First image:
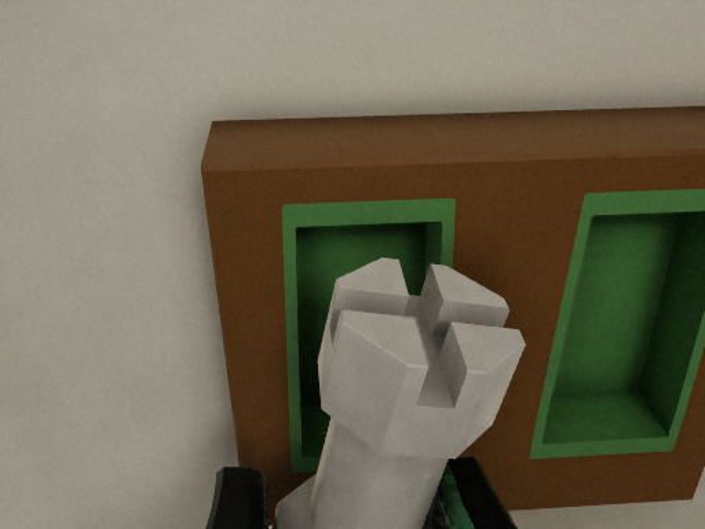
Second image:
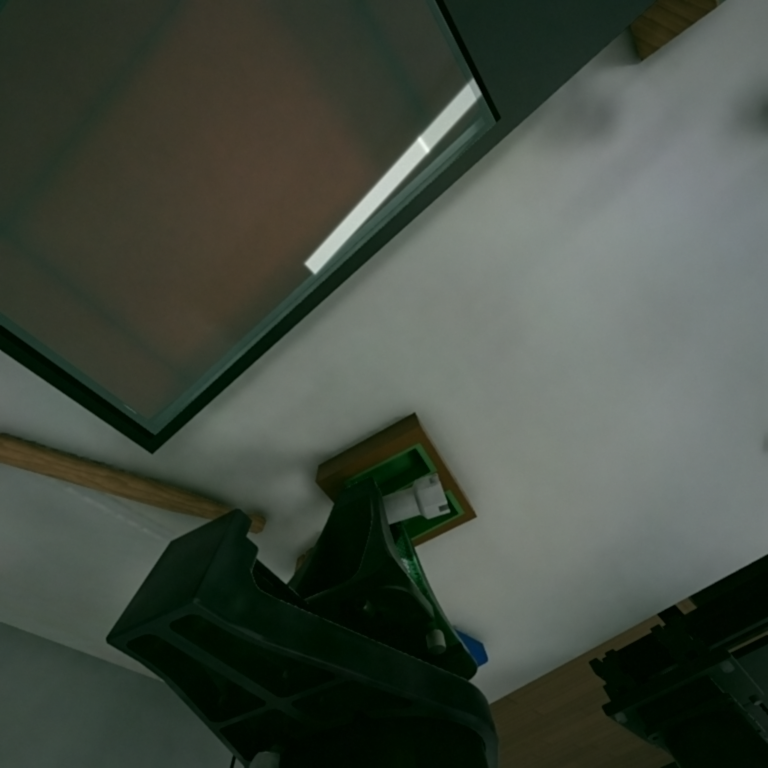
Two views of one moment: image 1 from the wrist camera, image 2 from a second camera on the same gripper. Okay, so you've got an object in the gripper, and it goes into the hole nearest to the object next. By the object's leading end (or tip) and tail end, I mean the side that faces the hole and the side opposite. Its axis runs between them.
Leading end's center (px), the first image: x=373, y=394
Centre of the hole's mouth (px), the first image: x=368, y=351
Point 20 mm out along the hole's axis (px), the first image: x=381, y=445
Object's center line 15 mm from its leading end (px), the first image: x=387, y=479
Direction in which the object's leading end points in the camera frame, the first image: [-0.09, -0.53, 0.84]
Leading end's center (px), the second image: x=400, y=489
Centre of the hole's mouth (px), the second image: x=391, y=476
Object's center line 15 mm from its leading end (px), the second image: x=404, y=510
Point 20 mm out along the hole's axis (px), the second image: x=394, y=500
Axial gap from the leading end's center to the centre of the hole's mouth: 15.1 mm
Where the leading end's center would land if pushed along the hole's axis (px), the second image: x=397, y=472
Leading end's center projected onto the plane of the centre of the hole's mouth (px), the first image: x=364, y=328
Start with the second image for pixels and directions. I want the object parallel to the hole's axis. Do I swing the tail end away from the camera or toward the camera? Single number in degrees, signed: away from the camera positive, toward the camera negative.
-1
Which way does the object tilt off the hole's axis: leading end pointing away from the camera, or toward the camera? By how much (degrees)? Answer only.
Toward, 1 degree
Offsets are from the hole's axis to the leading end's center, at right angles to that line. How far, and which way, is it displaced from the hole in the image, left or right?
4.1 mm right
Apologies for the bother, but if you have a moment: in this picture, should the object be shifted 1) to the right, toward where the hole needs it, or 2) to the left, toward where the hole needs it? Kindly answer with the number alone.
2
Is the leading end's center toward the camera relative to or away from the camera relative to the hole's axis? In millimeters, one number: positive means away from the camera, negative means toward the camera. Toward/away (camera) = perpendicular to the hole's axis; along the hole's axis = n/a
-2.4
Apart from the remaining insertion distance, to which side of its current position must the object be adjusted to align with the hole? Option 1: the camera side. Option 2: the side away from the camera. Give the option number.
2
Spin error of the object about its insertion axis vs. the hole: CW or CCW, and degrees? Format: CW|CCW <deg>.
CW 12
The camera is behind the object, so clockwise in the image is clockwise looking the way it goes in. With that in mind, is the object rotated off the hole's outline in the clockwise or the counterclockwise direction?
It's rotated off in the clockwise direction.
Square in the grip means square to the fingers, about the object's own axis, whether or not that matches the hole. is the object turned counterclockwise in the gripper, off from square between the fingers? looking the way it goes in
no
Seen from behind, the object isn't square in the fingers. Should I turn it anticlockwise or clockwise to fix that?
anticlockwise
